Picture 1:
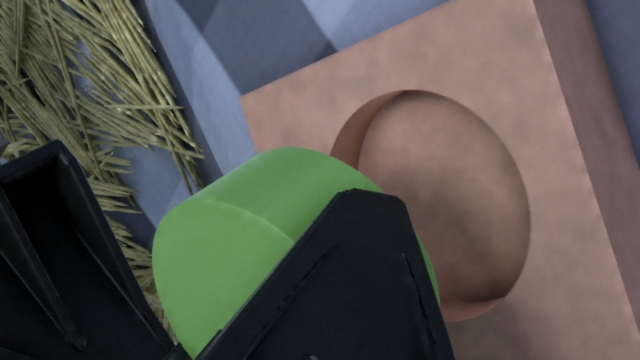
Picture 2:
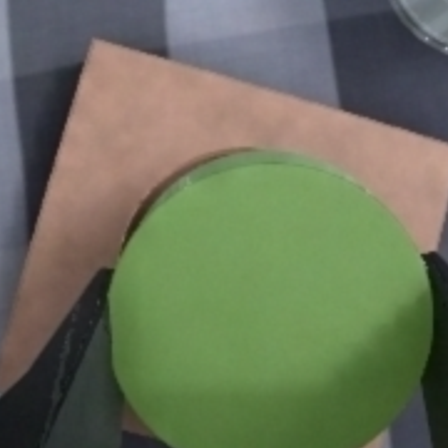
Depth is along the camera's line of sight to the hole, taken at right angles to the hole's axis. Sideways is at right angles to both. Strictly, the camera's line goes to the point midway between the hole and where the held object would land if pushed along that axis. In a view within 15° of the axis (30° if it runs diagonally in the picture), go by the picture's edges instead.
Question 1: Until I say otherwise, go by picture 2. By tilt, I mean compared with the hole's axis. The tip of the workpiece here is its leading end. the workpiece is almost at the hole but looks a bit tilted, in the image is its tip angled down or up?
its tip is angled up.

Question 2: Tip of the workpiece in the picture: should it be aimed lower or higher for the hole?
lower

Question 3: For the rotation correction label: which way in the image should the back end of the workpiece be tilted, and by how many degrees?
Right, 6°

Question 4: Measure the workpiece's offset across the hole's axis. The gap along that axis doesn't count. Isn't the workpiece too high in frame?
No

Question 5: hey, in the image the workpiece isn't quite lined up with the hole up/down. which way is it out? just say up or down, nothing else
down

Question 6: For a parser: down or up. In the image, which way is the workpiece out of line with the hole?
down
